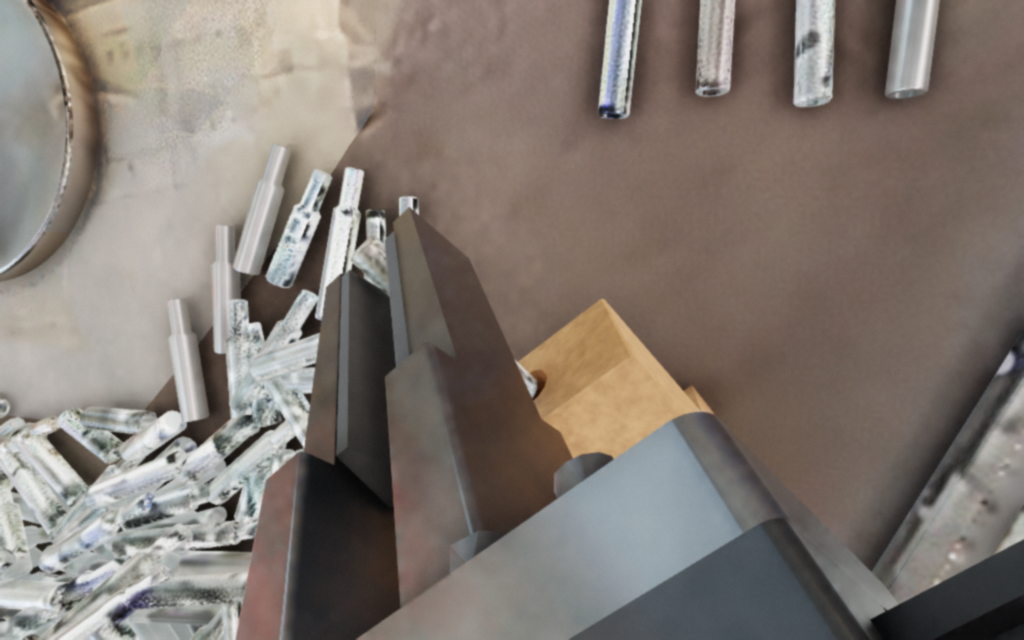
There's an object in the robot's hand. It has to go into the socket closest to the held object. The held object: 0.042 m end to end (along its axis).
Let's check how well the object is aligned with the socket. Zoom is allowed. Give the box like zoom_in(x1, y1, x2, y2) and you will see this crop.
zoom_in(450, 330, 580, 460)
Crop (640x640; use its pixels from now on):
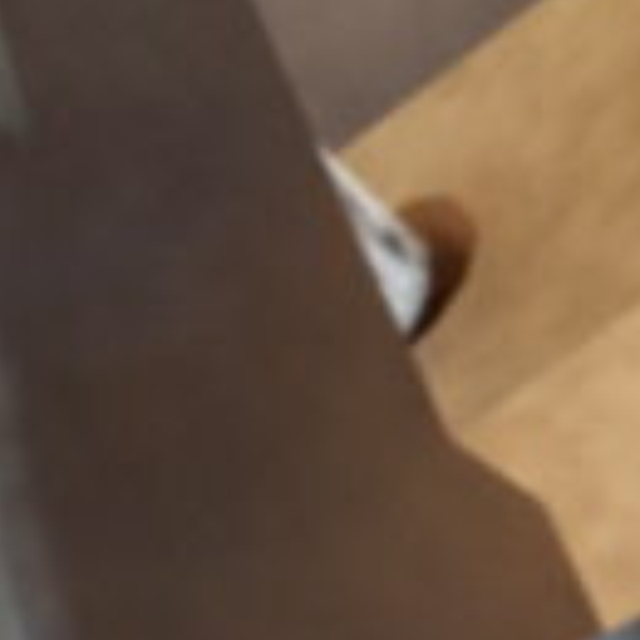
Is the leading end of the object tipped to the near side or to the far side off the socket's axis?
Near side
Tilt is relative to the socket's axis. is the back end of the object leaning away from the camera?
yes
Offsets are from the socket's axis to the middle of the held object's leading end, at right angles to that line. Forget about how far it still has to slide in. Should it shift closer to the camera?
No
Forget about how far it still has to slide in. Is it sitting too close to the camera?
Yes
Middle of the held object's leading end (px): (353, 333)
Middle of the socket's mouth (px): (384, 288)
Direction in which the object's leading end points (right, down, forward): [0.67, 0.67, 0.31]
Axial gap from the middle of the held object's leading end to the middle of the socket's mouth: 1.2 mm
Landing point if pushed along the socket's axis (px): (372, 350)
